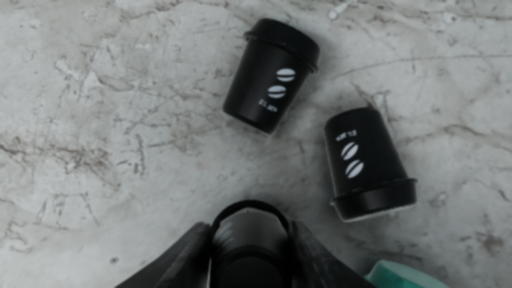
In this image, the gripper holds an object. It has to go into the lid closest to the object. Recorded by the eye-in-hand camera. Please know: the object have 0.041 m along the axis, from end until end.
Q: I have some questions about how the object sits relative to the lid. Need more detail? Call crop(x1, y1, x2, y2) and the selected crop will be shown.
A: crop(180, 118, 350, 288)
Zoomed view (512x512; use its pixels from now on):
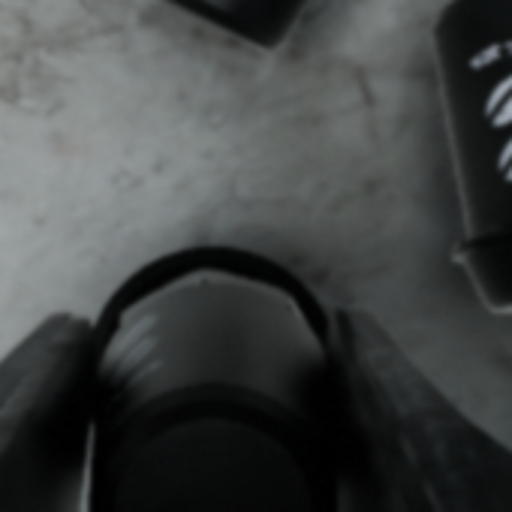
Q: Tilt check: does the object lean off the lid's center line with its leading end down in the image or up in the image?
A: Up
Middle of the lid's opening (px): (213, 376)
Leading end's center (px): (215, 379)
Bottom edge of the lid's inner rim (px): (212, 496)
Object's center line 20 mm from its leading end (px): (214, 435)
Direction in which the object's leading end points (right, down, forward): [-0.01, -0.08, 1.00]
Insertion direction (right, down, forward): [-0.01, 0.14, 0.99]
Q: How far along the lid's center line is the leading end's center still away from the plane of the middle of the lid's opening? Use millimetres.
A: Hard to tell from nearly end-on: roughly 0 to 16 mm. A look from the side would help.
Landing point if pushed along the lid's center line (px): (215, 372)
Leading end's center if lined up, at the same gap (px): (212, 383)
